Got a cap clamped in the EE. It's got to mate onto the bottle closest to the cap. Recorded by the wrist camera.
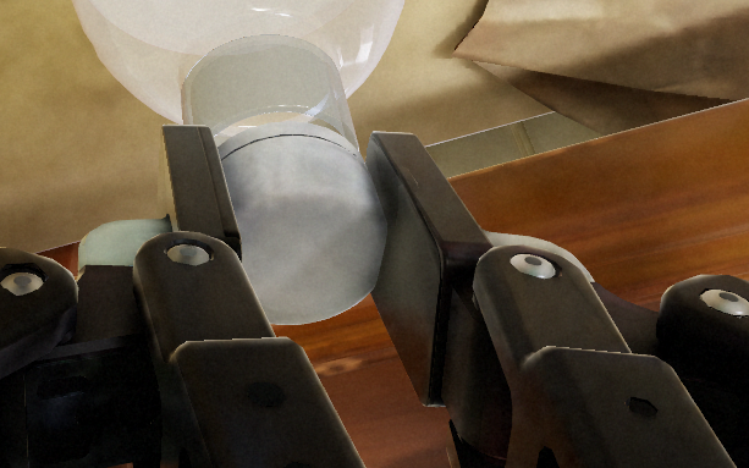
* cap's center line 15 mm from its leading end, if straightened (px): [295, 274]
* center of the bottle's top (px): [274, 166]
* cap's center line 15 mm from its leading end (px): [298, 259]
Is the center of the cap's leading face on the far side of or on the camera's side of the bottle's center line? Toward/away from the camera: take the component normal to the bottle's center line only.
far side
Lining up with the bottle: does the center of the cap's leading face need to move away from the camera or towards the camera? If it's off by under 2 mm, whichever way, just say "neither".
neither
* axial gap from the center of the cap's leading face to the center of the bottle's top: 0.0043 m
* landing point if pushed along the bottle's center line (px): [276, 170]
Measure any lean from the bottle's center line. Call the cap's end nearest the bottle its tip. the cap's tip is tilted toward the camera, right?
no
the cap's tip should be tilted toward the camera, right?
yes
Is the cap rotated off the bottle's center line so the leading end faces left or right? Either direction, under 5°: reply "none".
none
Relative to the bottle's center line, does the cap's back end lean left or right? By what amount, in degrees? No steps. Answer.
right, 2.8°
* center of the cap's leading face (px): [280, 191]
